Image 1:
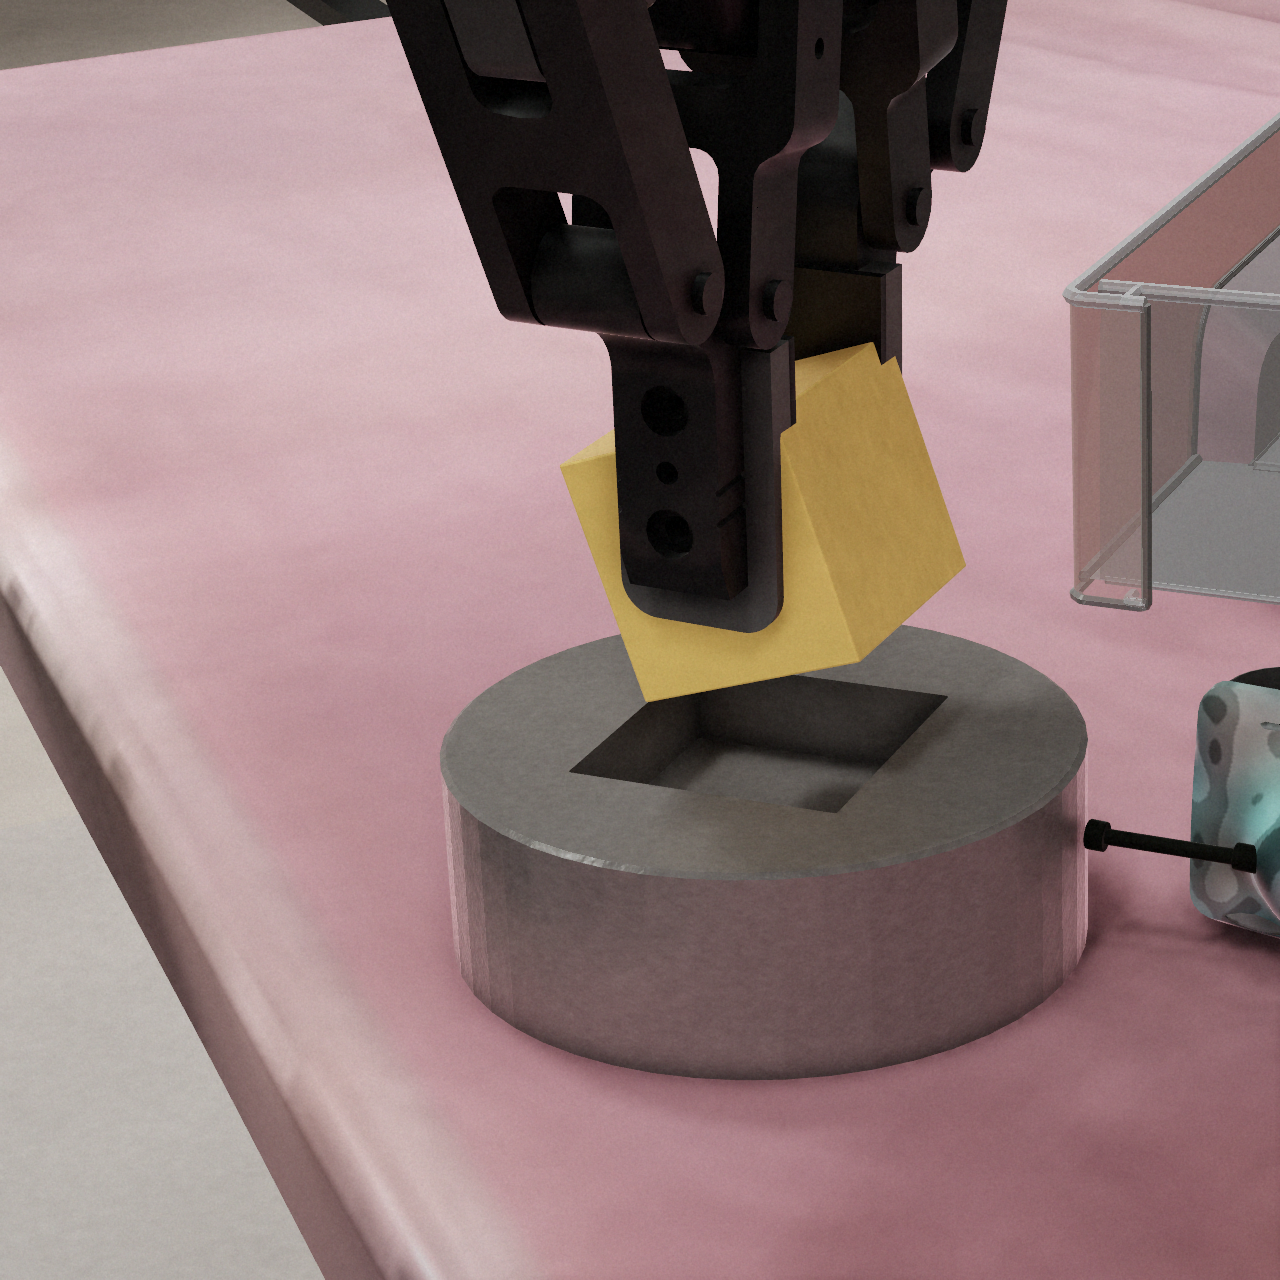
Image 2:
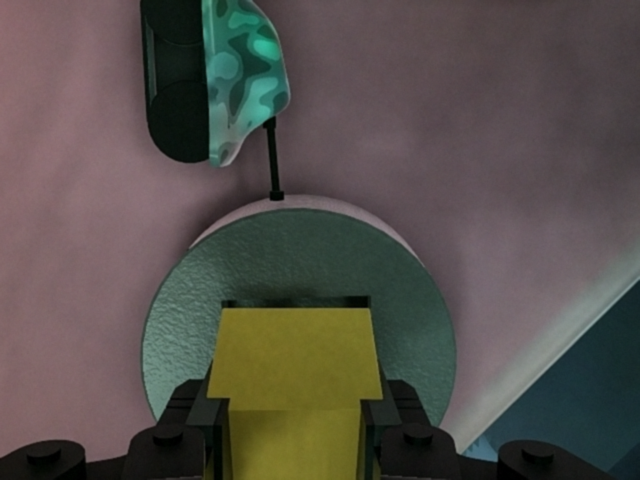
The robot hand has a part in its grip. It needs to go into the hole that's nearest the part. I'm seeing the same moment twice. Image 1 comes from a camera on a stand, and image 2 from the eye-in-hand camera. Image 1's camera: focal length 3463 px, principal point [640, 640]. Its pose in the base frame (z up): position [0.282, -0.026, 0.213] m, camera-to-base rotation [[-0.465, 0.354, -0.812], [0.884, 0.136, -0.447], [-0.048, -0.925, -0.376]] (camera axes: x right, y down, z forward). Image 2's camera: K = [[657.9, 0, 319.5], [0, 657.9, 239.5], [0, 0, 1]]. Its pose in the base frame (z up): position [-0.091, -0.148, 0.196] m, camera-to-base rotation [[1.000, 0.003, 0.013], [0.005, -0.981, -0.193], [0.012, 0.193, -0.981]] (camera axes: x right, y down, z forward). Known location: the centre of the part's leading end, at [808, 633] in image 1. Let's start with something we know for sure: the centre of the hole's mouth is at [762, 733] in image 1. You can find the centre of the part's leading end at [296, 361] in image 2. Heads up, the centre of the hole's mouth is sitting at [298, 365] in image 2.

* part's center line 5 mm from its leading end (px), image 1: [795, 598]
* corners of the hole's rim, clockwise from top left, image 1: [567, 772], [695, 661], [949, 696], [836, 813]
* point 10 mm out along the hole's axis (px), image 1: [759, 663]
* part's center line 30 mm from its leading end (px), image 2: [295, 457]
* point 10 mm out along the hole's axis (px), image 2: [298, 380]
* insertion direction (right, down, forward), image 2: [-0.01, -0.19, 0.98]
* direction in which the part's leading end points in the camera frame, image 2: [-0.02, -0.50, 0.87]
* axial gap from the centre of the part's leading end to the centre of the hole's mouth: 15.2 mm
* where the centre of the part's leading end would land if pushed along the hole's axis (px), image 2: [297, 340]
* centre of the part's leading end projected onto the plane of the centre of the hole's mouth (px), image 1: [811, 740]

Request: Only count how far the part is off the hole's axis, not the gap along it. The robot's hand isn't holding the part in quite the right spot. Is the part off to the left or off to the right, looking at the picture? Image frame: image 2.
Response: It's off to the left.

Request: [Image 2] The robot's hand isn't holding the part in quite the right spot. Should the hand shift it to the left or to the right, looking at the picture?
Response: It should shift it to the right.

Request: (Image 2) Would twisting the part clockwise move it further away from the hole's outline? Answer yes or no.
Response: Yes

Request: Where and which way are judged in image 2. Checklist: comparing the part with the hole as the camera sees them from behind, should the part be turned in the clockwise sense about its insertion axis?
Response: No

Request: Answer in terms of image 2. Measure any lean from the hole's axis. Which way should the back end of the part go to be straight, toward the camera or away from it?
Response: Toward the camera, by 18.6°.

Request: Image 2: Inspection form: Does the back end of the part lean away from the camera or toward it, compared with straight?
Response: The back end leans 18.6° away from the camera.

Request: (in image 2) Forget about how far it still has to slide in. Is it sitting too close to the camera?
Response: Yes

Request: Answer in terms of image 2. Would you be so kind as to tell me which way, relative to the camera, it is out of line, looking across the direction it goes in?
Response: Toward the camera

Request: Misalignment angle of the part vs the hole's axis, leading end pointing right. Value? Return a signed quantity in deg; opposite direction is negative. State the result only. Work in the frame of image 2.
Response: -1.8

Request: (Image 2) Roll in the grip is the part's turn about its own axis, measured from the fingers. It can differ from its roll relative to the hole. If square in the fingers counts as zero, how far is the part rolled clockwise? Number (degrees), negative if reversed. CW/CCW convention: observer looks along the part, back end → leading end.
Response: -0.4

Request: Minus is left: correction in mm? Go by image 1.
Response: -6.5 mm
